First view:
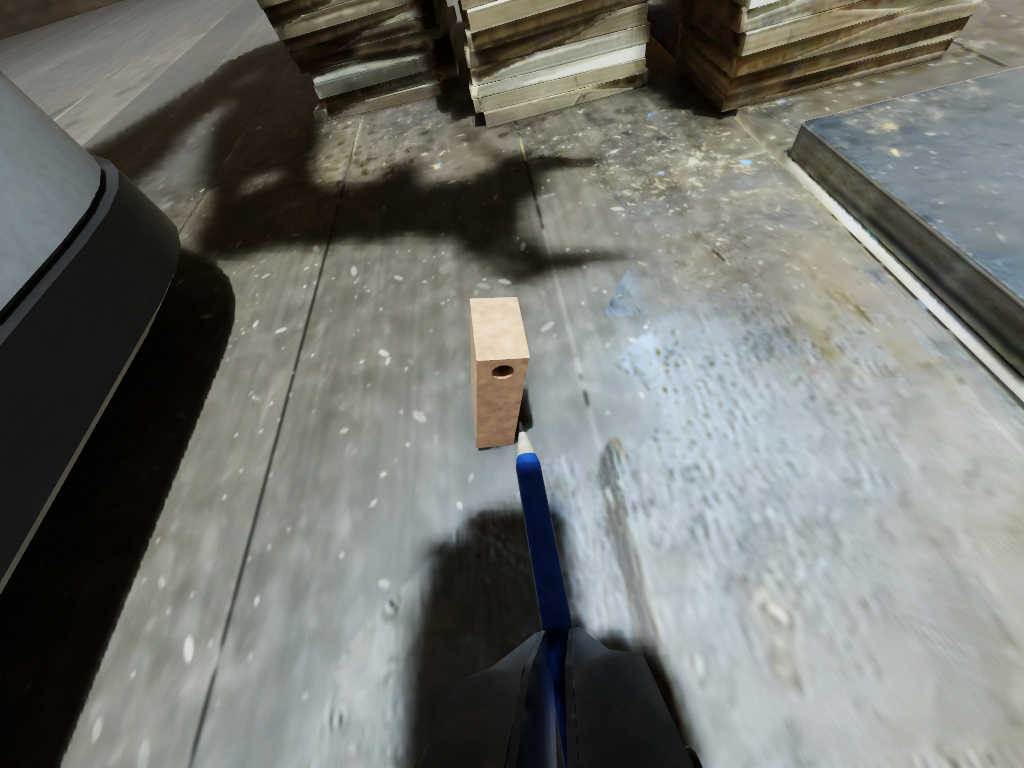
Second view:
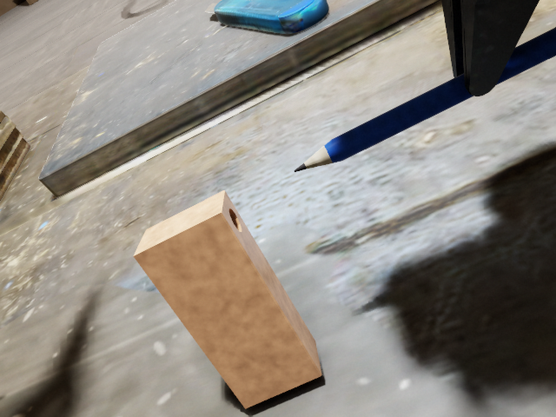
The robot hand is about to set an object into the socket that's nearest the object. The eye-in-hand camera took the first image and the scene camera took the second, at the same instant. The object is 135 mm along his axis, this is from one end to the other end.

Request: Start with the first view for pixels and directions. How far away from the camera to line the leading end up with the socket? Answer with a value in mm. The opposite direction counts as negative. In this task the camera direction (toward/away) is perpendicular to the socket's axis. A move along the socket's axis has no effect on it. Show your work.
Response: The first view: leading end at (520, 422), socket at (502, 372)
The second view: leading end at (294, 171), socket at (235, 220)
Let g be the gap along the axis, d the offset away from the first view's camera, and s the offset to the right in the first view
s ≈ 3.1 mm
In the first view it looks 16.8 mm out along the axis: 0.81 g + 0.58 d - 0.01 s = 16.8
In the second view it looks -5.6 mm across the axis (down is positive): 0.87 d - 0.5 s = -5.6
Solving: g = 24.1 mm, d = -4.7 mm
So: +4.7
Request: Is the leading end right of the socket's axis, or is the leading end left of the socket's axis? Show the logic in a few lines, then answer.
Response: Leading end at (520, 422), socket at (502, 372)
Gap along the axis ≈ 24.1 mm
Pushed straight in, it lands at (510, 363)
Its miss has a component of 8.5 px right
Scale that way ≈ 2.74 px/mm
Offset = 8.5 / 2.74 = 3.1 mm
So: Right
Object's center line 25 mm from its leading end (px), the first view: (534, 498)
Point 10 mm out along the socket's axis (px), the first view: (506, 394)
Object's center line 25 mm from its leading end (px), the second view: (366, 135)
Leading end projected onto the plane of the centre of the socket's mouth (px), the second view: (227, 204)
